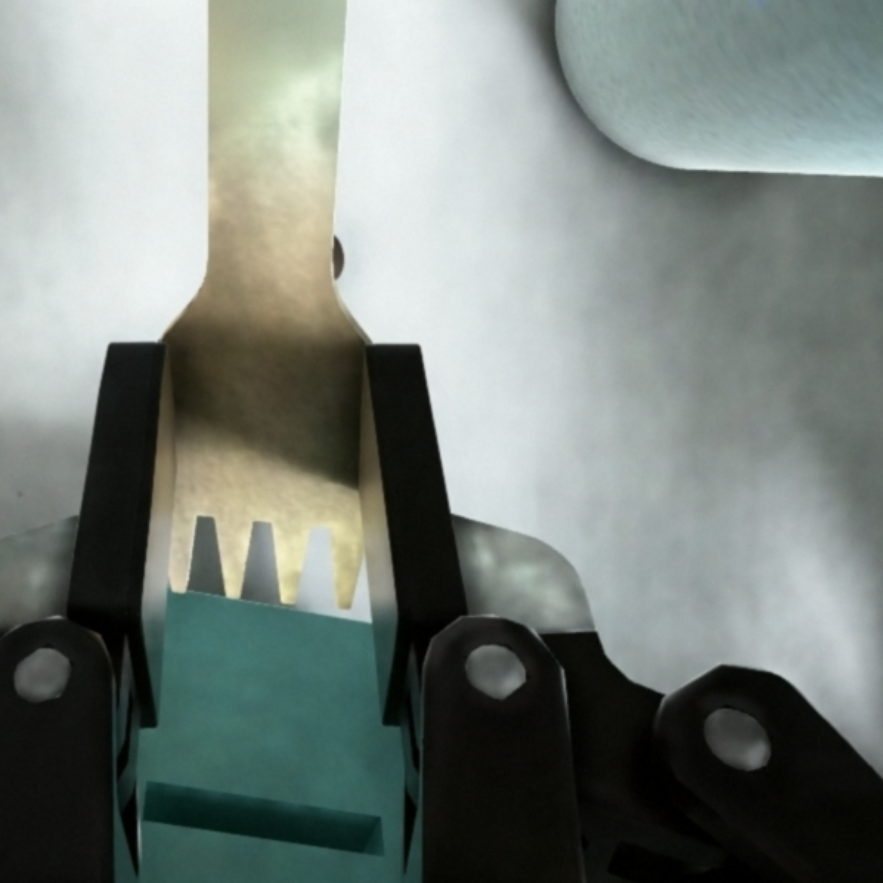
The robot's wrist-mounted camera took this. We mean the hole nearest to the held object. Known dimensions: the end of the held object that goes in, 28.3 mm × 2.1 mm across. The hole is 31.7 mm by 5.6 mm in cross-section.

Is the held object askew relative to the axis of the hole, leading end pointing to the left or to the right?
right
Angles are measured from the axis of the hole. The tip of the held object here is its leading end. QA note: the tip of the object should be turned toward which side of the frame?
Left
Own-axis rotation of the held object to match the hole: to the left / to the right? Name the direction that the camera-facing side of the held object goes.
right
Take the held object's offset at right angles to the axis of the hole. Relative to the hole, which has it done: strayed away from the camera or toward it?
away
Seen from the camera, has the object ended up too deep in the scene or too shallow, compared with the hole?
Too deep
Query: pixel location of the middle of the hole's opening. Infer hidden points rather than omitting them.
(265, 818)
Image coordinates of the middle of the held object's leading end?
(261, 595)
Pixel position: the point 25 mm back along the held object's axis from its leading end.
(265, 449)
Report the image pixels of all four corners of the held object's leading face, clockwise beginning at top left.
(173, 581), (352, 599), (351, 610), (170, 591)
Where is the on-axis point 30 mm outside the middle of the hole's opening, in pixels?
(327, 666)
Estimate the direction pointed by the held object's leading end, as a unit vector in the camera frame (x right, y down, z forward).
[-0.02, 0.87, 0.49]
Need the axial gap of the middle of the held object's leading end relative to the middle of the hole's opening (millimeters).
17
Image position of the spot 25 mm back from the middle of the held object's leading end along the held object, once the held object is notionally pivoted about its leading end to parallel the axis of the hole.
(307, 459)
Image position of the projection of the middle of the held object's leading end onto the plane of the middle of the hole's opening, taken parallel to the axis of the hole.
(234, 673)
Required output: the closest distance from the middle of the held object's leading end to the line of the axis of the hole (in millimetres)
22
